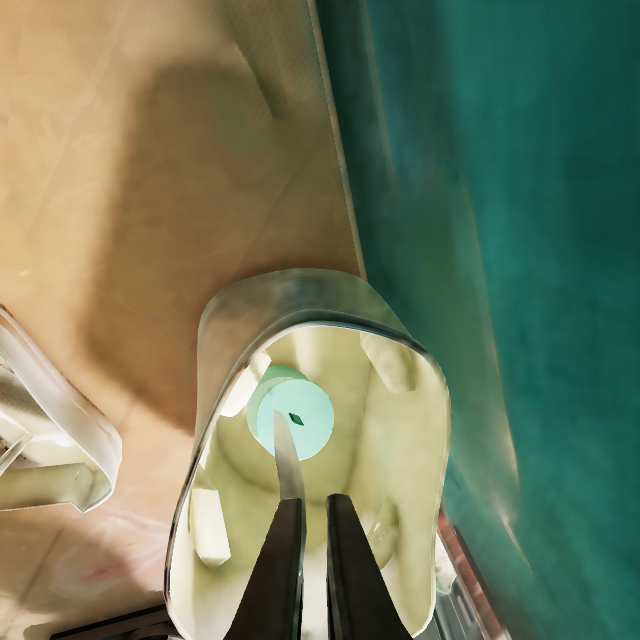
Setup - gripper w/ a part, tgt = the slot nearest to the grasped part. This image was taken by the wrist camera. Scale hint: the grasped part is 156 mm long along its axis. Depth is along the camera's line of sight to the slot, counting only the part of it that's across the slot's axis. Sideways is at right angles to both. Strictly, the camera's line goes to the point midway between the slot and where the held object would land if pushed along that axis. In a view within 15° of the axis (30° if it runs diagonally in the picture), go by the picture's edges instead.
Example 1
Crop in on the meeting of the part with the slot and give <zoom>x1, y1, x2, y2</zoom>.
<zoom>230, 370, 330, 470</zoom>
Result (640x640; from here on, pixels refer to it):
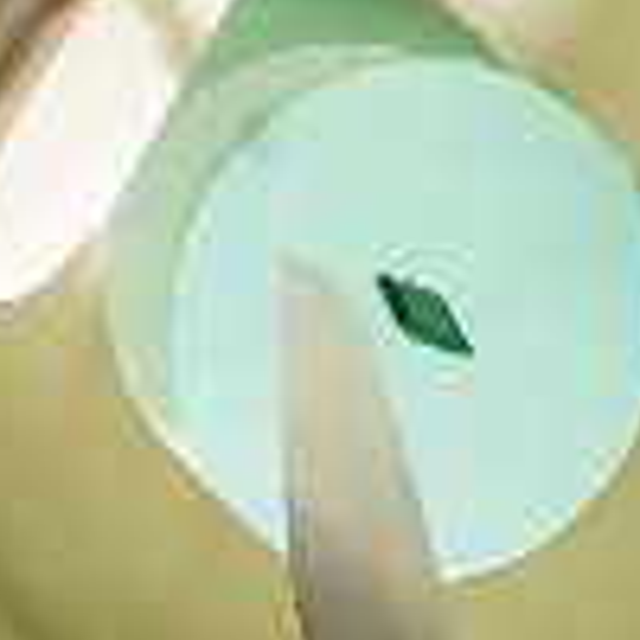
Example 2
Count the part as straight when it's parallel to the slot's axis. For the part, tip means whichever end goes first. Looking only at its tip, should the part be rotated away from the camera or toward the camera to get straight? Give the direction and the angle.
Toward the camera, 9°
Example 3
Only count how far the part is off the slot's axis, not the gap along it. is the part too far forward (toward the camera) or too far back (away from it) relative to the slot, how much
too far forward, 11.5 mm
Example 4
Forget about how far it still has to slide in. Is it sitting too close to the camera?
Yes
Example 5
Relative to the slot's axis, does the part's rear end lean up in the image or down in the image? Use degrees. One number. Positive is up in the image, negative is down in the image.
-8
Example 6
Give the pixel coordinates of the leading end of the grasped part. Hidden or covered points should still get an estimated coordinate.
[320, 279]
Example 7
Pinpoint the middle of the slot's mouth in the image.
[423, 316]
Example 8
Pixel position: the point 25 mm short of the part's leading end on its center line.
[327, 333]
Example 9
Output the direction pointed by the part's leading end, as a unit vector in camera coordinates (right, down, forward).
[-0.12, 0.06, 0.99]
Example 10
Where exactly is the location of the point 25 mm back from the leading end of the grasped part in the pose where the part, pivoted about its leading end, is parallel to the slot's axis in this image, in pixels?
[394, 315]
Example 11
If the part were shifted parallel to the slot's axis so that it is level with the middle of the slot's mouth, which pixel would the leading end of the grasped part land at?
[303, 271]
